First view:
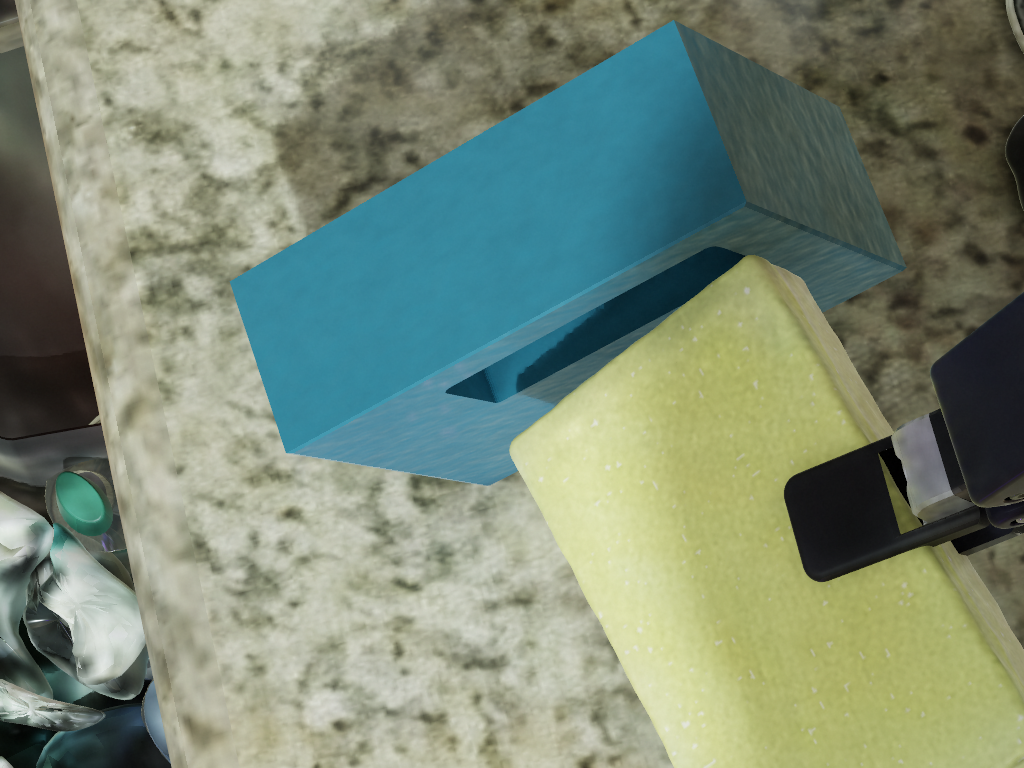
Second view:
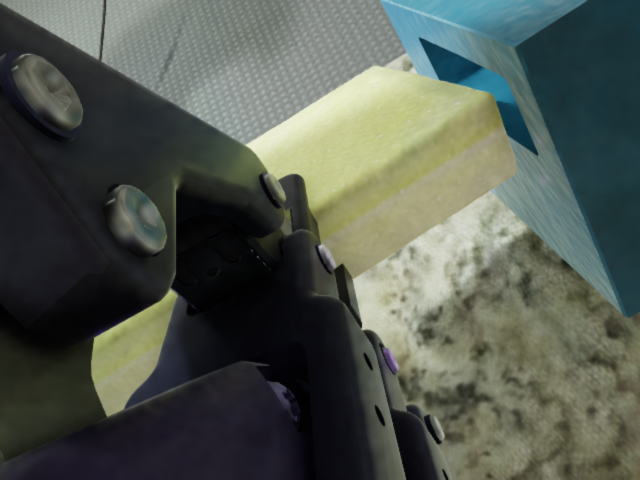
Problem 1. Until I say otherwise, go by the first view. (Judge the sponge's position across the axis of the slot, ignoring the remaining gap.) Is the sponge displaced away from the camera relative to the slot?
No

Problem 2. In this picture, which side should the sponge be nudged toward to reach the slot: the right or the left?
It should be nudged toward the left.

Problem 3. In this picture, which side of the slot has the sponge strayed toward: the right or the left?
It has strayed toward the right.

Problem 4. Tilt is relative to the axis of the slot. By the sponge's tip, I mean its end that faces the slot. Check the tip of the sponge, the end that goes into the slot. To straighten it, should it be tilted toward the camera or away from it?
Toward the camera

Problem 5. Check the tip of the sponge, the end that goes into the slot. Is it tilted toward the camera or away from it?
Away from it

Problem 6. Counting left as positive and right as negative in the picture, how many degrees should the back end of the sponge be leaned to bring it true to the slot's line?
8°

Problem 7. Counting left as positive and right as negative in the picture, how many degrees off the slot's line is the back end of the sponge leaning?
-8°
